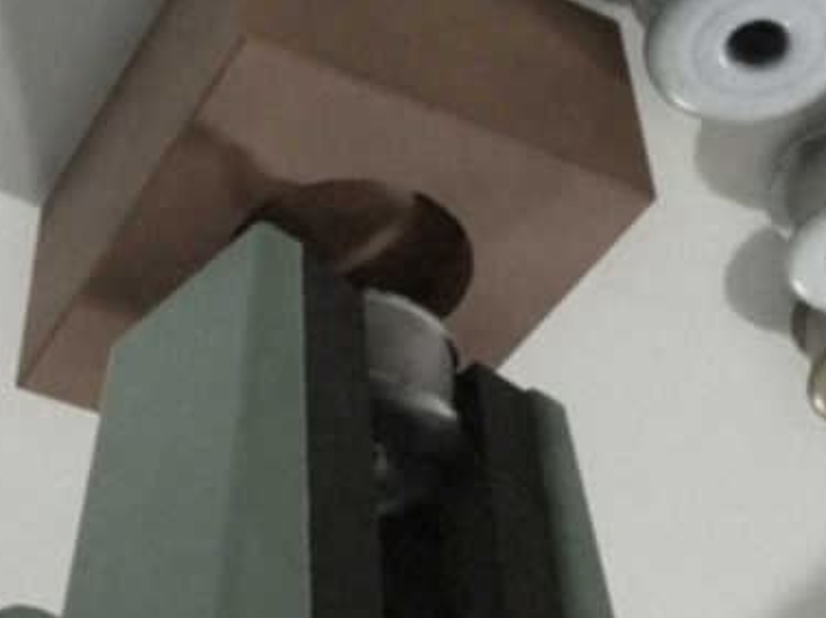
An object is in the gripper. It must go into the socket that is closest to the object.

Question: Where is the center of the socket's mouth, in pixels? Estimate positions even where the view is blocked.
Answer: x=348, y=269

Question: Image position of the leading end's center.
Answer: x=343, y=359

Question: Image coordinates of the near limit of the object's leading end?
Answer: x=341, y=281

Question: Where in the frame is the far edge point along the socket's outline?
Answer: x=351, y=351

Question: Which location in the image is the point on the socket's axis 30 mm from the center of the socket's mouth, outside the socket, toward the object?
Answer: x=356, y=523

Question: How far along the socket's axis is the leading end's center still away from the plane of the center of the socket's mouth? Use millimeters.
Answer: 8.5 mm

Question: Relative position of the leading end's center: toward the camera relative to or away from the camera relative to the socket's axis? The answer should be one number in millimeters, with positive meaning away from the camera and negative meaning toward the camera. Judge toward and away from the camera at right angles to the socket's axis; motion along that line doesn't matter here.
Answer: 3.6

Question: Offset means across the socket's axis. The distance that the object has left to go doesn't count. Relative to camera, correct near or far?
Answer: Near

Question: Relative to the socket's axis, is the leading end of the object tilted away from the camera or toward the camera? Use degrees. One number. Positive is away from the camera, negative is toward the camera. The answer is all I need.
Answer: 0
